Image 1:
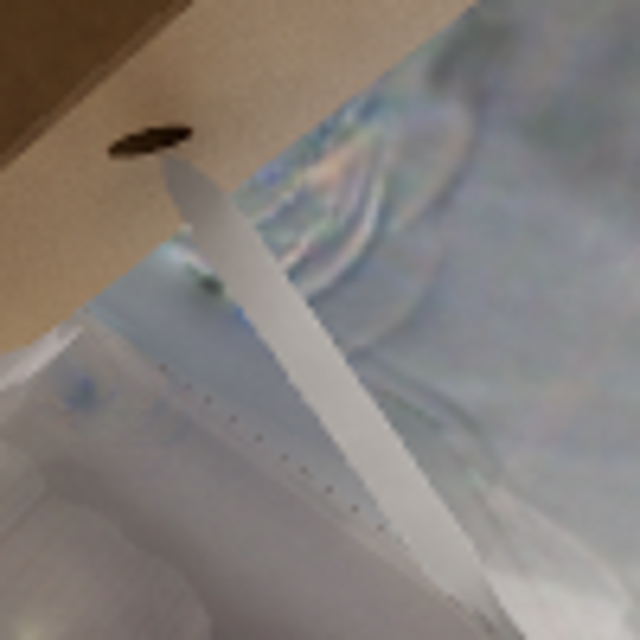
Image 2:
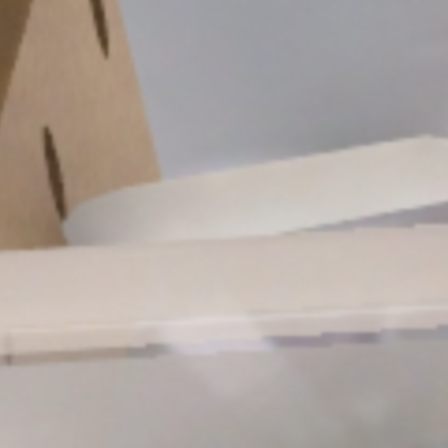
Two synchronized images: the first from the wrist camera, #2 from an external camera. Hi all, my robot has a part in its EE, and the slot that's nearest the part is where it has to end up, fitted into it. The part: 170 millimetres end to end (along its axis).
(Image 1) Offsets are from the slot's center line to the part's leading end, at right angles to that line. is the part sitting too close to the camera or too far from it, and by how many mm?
too far from the camera, 5.2 mm
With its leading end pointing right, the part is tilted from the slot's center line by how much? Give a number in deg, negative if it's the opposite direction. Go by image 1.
-3
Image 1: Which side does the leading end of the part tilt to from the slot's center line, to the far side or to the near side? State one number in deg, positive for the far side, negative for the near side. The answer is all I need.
7
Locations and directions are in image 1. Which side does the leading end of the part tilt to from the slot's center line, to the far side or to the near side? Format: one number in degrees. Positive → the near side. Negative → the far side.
-7
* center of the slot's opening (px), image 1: [152, 141]
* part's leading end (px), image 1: [172, 158]
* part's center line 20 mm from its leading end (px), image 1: [351, 416]
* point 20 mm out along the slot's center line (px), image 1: [330, 426]
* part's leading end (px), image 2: [65, 235]
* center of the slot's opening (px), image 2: [54, 173]
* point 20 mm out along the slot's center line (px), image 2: [295, 163]
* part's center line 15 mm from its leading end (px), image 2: [243, 203]
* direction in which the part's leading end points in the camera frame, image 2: [-0.94, 0.18, 0.27]
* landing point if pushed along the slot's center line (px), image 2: [61, 236]
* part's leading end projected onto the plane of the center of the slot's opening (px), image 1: [169, 153]
